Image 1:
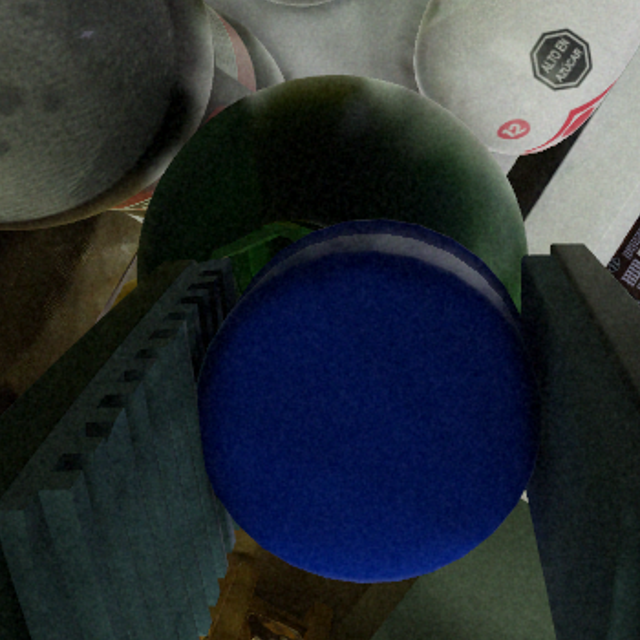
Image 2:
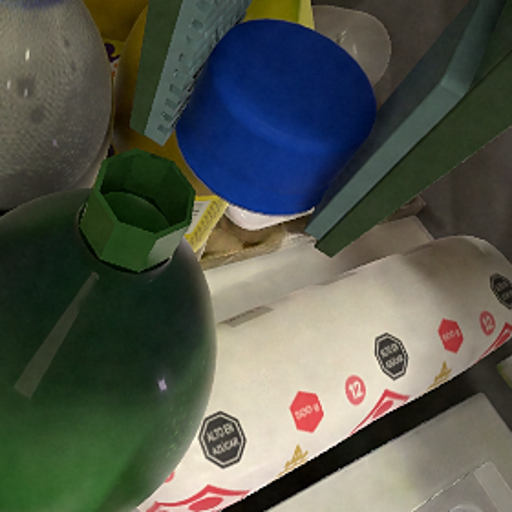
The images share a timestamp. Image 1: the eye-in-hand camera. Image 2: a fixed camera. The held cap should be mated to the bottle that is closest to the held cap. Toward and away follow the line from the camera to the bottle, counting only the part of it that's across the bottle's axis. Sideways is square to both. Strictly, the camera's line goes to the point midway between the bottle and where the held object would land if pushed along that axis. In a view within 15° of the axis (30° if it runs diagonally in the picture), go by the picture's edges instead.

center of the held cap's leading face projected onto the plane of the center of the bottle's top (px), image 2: (195, 238)
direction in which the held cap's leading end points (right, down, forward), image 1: [-0.03, -0.39, 0.92]
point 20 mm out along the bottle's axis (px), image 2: (172, 137)
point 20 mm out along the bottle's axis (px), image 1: (251, 332)
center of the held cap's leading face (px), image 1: (375, 373)
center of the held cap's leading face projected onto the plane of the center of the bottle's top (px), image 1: (385, 327)
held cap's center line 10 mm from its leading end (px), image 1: (370, 402)
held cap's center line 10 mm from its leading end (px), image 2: (277, 108)
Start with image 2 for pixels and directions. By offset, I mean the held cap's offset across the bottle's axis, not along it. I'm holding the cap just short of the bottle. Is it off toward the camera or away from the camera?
It's off toward the camera.
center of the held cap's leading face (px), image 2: (256, 141)
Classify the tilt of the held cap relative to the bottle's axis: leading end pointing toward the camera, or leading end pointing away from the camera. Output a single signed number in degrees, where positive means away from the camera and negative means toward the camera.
4.6
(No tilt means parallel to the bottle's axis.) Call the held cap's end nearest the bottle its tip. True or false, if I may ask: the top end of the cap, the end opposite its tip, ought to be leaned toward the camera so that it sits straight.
False
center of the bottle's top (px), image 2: (145, 191)
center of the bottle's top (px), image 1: (276, 312)
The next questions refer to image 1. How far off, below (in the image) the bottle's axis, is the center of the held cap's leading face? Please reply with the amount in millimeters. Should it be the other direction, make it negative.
3
